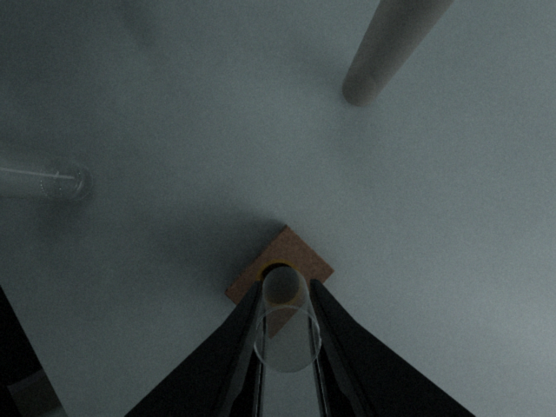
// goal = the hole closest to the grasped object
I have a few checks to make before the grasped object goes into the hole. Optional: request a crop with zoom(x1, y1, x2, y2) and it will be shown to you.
zoom(250, 220, 390, 360)
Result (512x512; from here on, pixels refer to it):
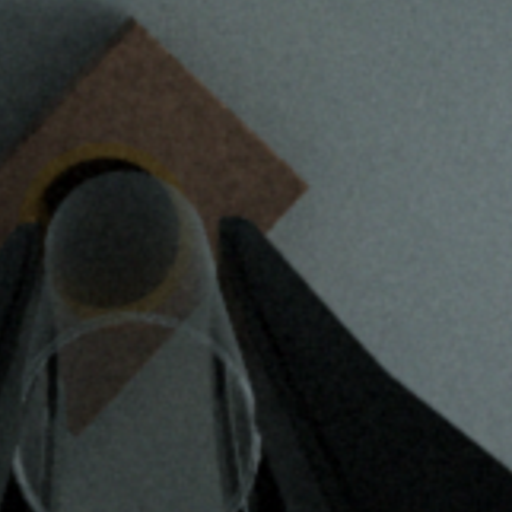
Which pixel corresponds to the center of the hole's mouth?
[105, 232]
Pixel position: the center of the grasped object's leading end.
[126, 251]
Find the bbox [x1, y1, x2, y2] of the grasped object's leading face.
[45, 170, 207, 331]
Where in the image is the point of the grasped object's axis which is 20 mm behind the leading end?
[129, 322]
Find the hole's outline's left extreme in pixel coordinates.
[31, 233]
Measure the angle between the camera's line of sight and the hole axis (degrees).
18.3 degrees
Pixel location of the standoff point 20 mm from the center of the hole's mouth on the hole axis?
[104, 281]
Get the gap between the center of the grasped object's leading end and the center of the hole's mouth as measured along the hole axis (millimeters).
13 mm
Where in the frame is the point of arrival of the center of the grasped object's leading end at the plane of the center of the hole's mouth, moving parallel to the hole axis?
[124, 222]
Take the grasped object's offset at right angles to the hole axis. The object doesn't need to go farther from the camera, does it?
Yes, it does.
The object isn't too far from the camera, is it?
No, it isn't.
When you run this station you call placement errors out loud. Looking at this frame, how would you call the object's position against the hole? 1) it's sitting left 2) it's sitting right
2
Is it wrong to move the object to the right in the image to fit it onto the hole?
Yes
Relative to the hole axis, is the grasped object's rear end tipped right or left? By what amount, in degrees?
Left, 0.3 degrees
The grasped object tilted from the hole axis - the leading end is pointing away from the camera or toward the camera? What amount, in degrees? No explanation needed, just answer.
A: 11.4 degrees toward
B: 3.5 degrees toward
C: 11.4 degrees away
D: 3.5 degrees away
B
